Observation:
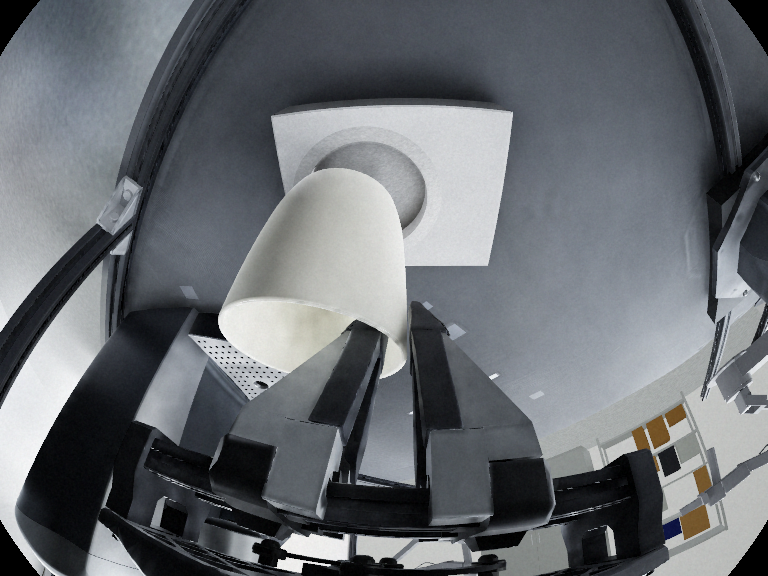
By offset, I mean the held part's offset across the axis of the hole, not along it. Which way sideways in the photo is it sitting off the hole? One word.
left
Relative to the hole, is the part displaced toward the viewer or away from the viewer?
Away from the viewer
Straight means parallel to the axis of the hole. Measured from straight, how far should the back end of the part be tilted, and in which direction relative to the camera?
14°, toward the camera
